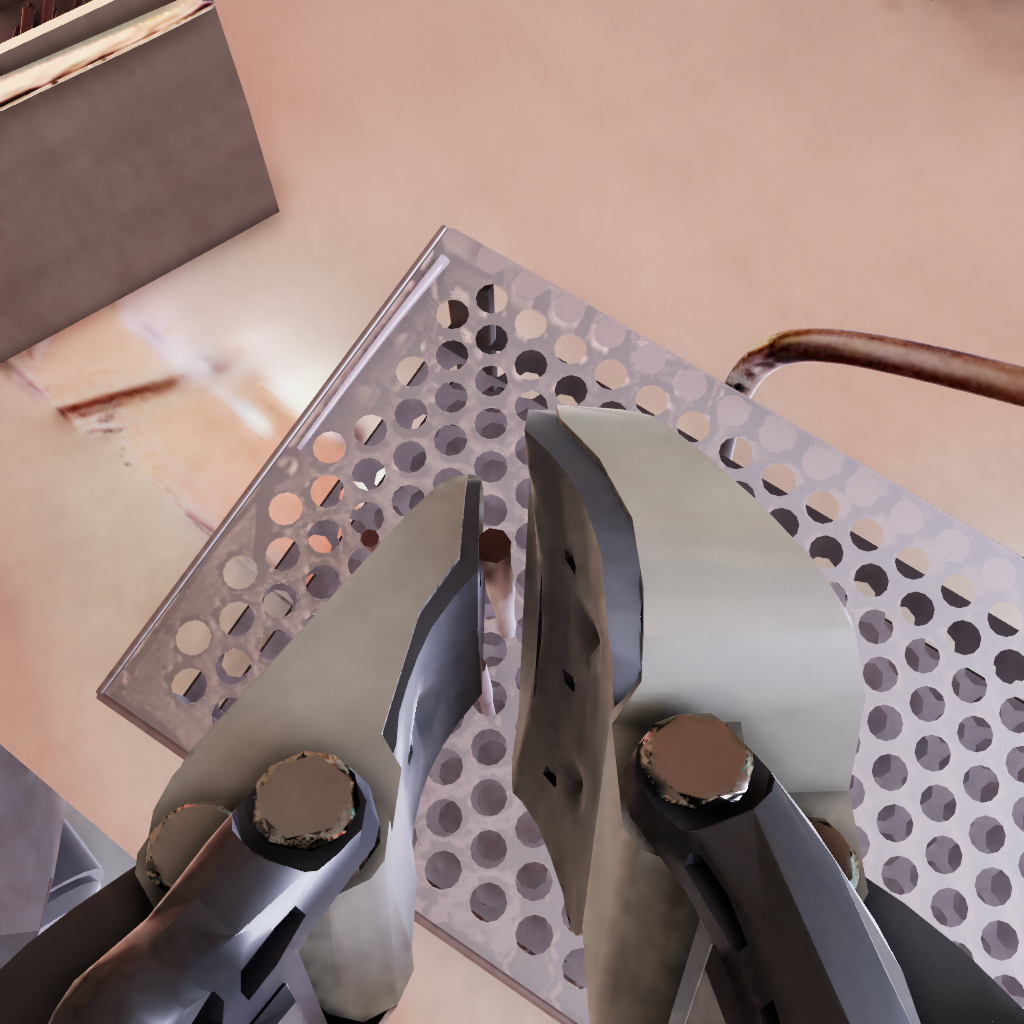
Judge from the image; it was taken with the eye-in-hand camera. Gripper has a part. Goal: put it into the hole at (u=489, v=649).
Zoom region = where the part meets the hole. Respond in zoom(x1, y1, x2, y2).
zoom(450, 560, 560, 670)
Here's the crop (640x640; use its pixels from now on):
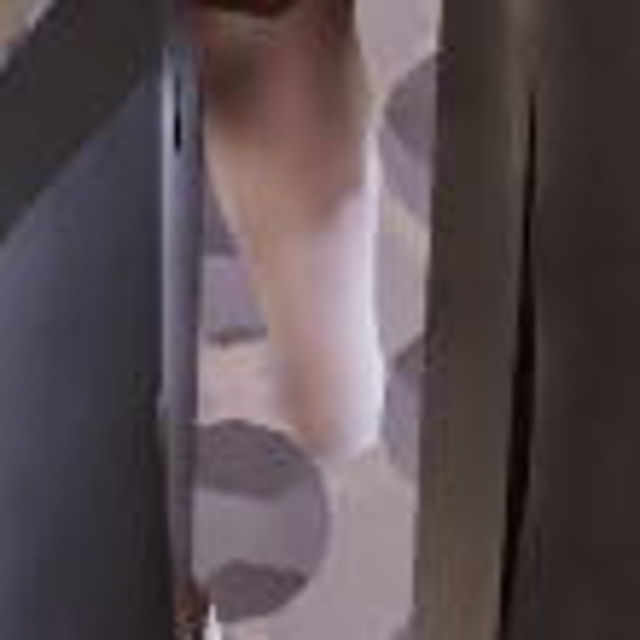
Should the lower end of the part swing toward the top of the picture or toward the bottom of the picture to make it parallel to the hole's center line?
down
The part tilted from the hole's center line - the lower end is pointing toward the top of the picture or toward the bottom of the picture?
up
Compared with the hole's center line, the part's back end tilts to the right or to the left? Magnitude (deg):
0°
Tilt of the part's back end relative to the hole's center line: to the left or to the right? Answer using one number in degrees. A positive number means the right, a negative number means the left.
0
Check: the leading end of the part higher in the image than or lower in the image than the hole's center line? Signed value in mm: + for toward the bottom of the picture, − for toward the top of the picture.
-0.2
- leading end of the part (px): (336, 416)
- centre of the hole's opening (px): (231, 521)
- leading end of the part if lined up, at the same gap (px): (214, 421)
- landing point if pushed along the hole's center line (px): (341, 516)
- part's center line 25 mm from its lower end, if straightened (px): (329, 288)
